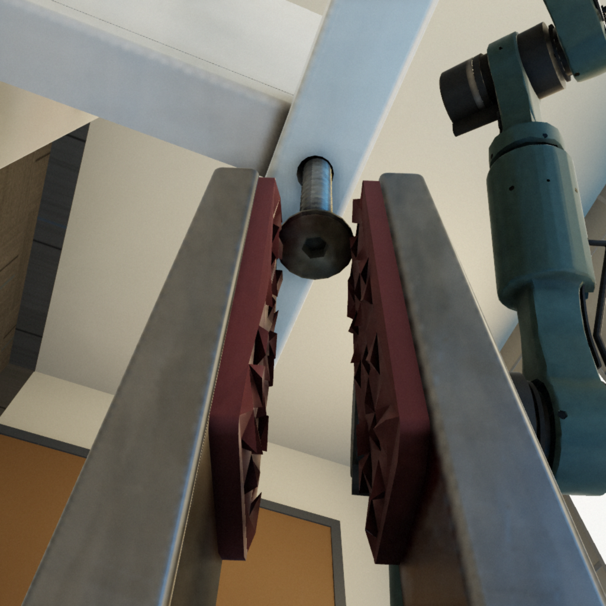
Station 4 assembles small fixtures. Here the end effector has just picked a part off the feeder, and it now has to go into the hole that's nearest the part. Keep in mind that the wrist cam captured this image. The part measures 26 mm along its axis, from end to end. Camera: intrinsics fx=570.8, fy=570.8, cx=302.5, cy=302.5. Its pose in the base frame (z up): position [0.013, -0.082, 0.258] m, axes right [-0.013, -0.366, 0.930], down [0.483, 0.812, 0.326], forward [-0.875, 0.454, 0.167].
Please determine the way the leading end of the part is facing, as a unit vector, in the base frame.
[-0.99, -0.11, -0.02]

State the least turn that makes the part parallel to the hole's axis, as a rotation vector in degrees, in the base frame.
[0, 1, -6]

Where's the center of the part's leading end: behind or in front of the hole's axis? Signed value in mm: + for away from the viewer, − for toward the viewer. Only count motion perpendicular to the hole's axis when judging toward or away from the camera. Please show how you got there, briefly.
Leading end at (317, 170), hole at (315, 174)
Gap along the axis ≈ 3.2 mm
Pushed straight in, it lands at (316, 165)
Its miss has a component of 8.6 px toward the viewer
Scale that way ≈ 5.74 px/mm
Offset = 8.6 / 5.74 = 1.5 mm
So: -1.5

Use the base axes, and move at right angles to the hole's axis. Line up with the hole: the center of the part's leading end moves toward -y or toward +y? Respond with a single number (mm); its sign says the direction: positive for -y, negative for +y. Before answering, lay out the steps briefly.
Move to the right ≈ -0.3 mm, along [0.00, -0.40, 0.92]
Move away from the viewer ≈ 1.5 mm, along [0.00, 0.92, 0.40]
y: -0.3 × -0.4 + 1.5 × 0.92 = 1.5 mm
So: -1.5

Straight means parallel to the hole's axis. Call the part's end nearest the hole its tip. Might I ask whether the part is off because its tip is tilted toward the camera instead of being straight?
Yes

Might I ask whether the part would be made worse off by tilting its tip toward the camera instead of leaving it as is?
Yes
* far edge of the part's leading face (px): (317, 184)
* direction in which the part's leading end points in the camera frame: [0.03, -0.58, 0.82]
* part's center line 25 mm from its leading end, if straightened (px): (318, 225)
